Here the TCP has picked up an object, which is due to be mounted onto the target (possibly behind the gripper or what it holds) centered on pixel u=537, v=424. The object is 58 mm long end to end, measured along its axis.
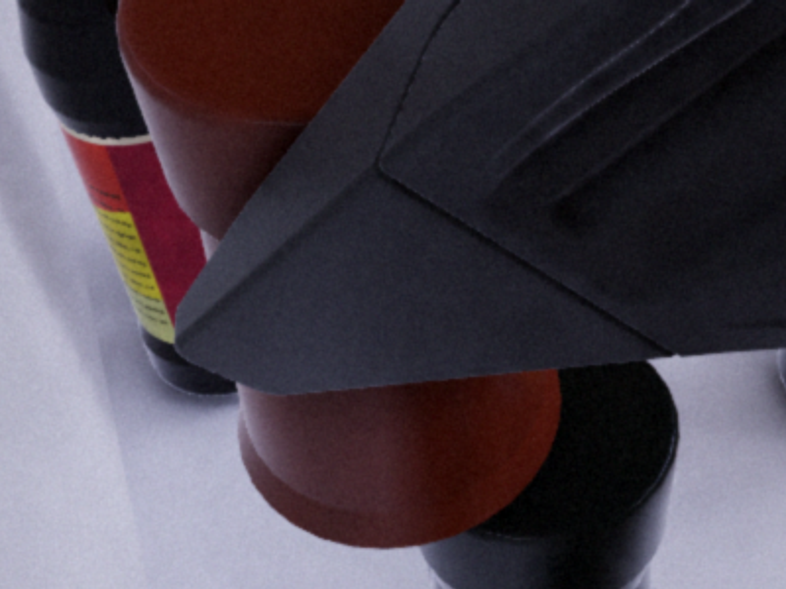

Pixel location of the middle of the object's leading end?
[397, 404]
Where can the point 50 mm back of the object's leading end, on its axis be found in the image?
[325, 57]
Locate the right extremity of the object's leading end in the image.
[561, 383]
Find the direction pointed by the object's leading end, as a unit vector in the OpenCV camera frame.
[0.11, 0.52, 0.85]
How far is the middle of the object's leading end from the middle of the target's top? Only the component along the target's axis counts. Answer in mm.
3.6 mm
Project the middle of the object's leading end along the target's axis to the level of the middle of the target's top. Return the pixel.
[401, 423]
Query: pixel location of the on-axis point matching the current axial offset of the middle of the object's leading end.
[536, 404]
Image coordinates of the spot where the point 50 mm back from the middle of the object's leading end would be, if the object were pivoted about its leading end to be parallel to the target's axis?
[323, 23]
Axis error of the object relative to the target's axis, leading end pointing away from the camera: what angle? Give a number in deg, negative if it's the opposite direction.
+5
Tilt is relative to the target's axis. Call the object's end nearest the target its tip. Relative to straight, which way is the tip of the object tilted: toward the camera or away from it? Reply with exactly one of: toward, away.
away
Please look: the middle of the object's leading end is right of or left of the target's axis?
Left
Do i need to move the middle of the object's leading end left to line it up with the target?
No
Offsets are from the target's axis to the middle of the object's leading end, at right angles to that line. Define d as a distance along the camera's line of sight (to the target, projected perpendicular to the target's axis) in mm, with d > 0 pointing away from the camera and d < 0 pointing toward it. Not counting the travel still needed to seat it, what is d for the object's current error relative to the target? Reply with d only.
2.7
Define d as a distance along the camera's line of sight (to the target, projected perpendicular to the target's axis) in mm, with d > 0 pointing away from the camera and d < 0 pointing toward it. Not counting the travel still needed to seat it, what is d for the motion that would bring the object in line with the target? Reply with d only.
-2.7
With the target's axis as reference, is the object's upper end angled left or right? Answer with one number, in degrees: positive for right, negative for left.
0
